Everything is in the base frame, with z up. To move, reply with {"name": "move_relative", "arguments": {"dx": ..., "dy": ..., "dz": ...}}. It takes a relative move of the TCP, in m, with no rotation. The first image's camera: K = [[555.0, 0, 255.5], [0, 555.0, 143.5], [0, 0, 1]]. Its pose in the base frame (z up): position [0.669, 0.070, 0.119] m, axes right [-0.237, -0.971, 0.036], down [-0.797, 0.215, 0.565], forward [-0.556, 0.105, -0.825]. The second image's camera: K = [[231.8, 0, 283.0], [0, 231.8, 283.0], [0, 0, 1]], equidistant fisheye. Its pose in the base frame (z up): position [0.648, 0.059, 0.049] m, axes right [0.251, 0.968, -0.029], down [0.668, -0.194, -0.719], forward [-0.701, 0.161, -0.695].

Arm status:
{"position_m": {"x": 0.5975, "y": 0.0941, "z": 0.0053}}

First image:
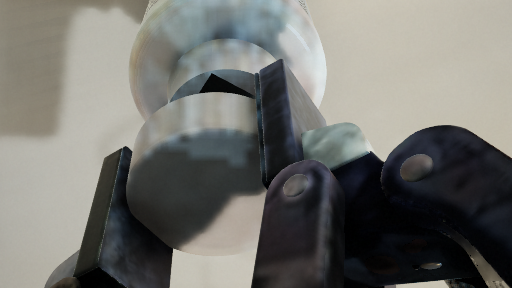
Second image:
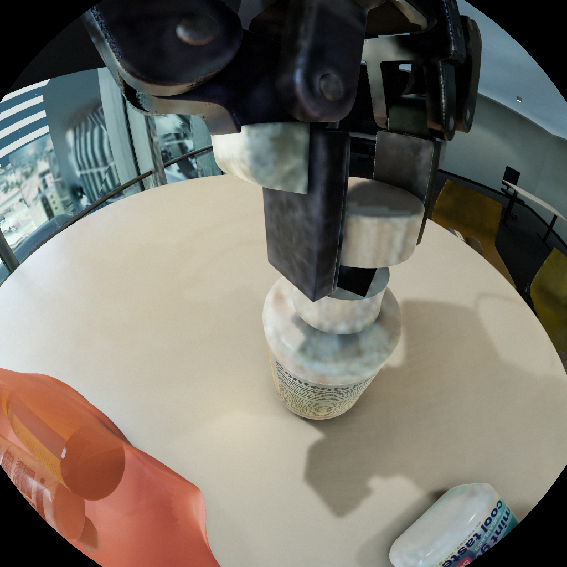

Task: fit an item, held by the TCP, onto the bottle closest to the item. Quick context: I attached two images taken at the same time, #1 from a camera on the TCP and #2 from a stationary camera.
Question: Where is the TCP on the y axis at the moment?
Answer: 0.0941 m
